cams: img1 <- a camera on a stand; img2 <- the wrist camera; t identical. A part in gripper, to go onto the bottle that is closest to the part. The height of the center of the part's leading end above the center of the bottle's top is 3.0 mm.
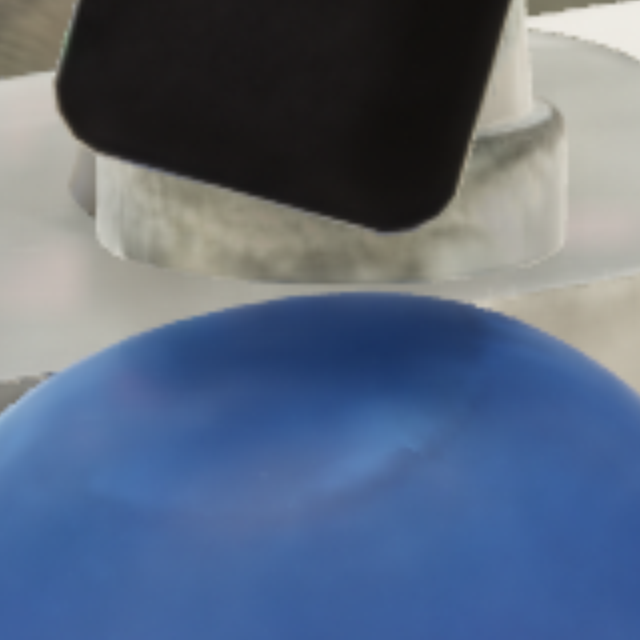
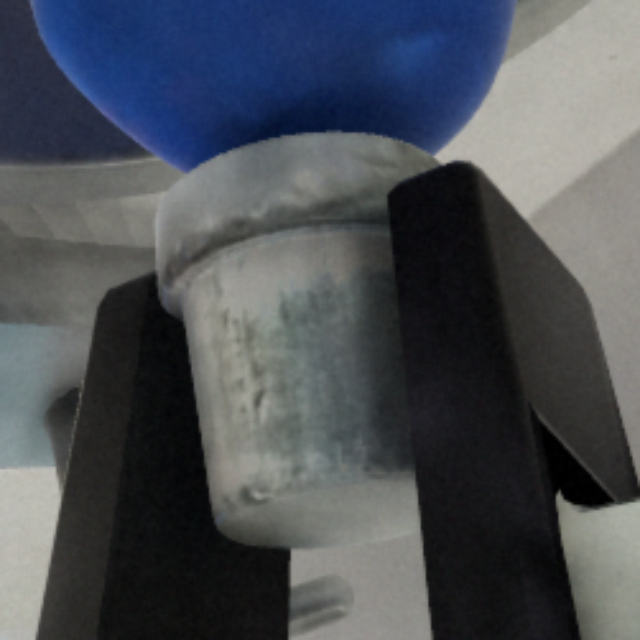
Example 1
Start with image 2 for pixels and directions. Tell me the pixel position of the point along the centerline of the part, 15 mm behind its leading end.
[328, 385]
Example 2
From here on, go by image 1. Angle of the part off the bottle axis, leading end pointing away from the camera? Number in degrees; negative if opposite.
-9
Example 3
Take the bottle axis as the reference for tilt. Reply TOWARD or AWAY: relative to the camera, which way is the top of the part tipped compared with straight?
AWAY
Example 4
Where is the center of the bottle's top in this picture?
[335, 320]
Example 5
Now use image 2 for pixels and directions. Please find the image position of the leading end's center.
[304, 208]
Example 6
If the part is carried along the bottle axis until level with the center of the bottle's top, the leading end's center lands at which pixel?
[294, 178]
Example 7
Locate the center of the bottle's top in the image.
[332, 154]
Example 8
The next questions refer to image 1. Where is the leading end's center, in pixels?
[330, 243]
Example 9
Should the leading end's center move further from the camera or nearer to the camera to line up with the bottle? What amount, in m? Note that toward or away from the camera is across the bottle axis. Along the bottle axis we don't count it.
0.0041 m nearer
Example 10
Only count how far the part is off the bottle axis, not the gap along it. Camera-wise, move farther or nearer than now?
Nearer
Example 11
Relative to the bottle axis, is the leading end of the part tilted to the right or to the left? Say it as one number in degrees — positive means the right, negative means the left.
-3
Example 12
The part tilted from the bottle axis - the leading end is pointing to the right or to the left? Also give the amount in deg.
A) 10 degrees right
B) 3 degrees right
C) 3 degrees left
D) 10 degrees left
C
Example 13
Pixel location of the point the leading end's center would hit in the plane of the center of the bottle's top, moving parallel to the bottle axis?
[333, 295]
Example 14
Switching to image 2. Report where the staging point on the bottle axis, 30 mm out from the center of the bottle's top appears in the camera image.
[461, 518]
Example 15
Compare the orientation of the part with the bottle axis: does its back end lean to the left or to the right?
Left
